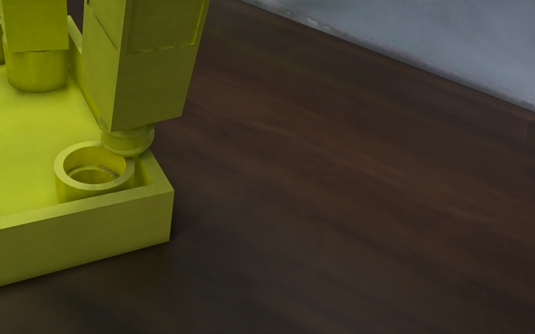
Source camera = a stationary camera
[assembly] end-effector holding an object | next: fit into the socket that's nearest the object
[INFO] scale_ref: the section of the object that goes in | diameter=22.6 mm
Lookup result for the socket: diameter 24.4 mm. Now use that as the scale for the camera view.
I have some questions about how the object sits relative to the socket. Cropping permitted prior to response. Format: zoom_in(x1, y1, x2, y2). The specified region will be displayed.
zoom_in(0, 0, 330, 330)
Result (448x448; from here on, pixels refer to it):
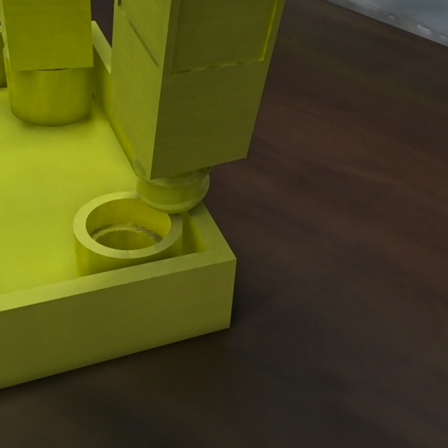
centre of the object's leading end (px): (169, 190)
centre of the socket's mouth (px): (128, 223)
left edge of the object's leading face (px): (135, 188)
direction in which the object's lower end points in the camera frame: [-0.29, 0.63, 0.72]
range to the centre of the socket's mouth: 23.7 cm
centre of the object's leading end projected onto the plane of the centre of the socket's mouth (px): (168, 200)
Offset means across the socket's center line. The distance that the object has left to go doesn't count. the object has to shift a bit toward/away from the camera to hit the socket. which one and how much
toward, 11.6 mm
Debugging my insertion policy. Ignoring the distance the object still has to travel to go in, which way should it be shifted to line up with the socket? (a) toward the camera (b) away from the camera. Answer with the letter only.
a
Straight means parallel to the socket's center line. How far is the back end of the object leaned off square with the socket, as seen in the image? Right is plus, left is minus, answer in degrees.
4°
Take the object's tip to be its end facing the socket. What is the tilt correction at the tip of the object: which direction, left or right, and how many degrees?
Right, 4°
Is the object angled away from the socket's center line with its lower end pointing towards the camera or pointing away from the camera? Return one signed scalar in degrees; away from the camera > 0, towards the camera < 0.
+11
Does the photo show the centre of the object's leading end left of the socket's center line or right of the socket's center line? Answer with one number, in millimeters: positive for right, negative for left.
+12.0
